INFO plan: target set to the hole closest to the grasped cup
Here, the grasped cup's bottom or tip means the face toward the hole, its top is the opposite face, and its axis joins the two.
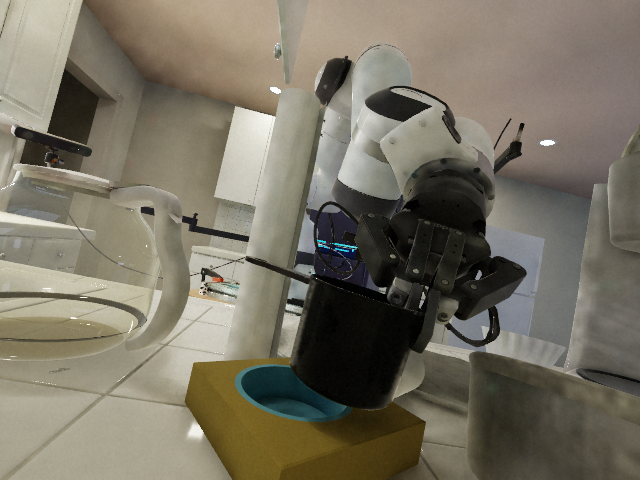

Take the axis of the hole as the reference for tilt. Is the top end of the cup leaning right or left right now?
Right
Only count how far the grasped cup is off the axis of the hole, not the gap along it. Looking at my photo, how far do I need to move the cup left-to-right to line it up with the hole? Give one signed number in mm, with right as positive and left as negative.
-28.3 mm
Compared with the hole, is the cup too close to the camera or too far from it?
Too close
